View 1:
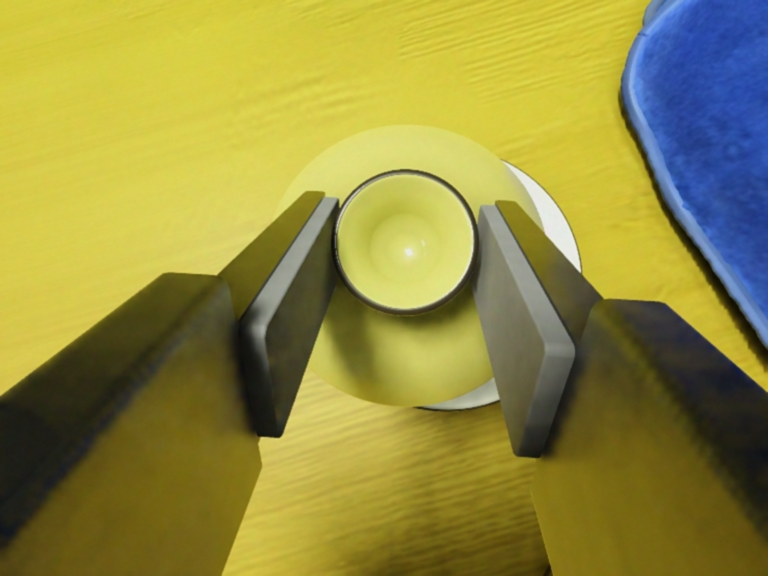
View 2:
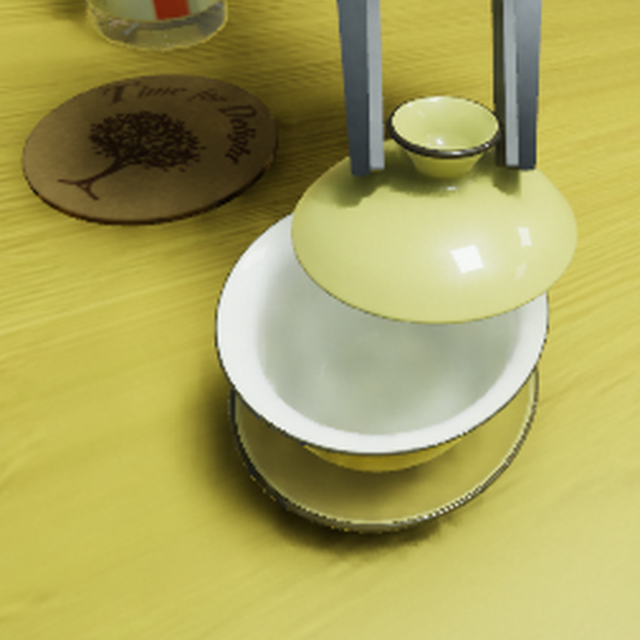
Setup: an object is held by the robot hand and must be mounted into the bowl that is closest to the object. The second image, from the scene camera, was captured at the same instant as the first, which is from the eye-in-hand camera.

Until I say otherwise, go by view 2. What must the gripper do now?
Swing the object's rear end 2° to the right and 8° nearer to the camera, pivoting on its leading end. Shift the object 1.15 cm to the left and 0.71 cm nearer to the camera. Then push it straight in.
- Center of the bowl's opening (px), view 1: (442, 269)
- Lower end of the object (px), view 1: (404, 262)
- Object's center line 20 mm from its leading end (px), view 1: (404, 251)
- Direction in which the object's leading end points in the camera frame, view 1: [0.05, 0.07, 1.00]
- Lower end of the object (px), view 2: (440, 222)
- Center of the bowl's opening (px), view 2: (392, 298)
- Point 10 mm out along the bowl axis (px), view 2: (393, 276)
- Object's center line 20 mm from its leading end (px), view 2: (443, 161)
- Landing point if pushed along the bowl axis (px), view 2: (434, 280)
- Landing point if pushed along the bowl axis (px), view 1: (404, 284)
